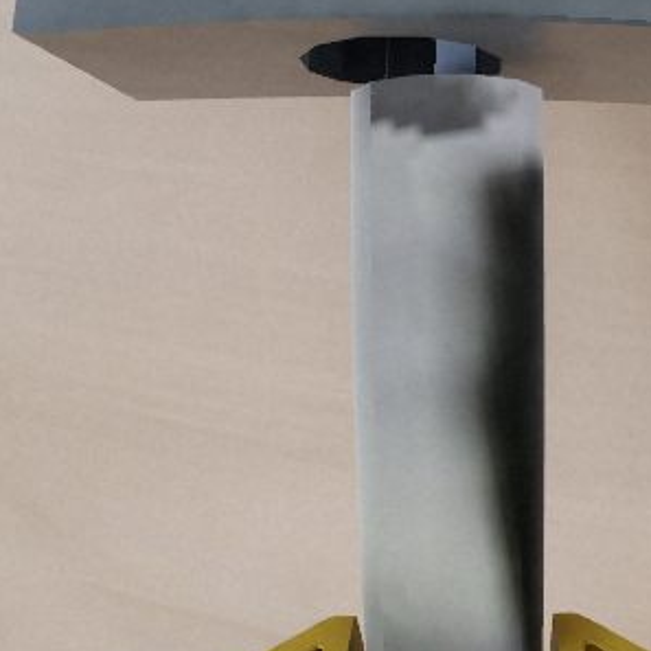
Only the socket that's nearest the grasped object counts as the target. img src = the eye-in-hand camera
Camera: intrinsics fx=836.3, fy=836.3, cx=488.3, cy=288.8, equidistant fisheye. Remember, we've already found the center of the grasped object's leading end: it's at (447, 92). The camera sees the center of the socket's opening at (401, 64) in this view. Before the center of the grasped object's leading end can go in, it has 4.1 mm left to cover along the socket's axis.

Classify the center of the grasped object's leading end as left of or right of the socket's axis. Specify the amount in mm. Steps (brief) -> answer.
Leading end at (447, 92), socket at (401, 64)
Gap along the axis ≈ 4.1 mm
Pushed straight in, it lands at (448, 64)
Its miss has a component of 46.2 px right
Scale that way ≈ 7.09 px/mm
Offset = 46.2 / 7.09 = 6.5 mm
Answer: right, 6.5 mm

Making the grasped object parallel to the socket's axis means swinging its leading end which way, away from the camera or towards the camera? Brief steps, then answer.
If it were straight, the grasped object would be seen about 77° from end-on
It's seen about 79° from end-on
Its rear end leans 79 - 77 = 2° away from the camera, so its leading end points towards the camera
Answer: away
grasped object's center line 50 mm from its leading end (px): (444, 448)
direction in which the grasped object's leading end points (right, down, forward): [0.01, -1.00, -0.04]
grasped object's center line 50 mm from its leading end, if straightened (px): (439, 450)
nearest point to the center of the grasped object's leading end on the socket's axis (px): (400, 92)
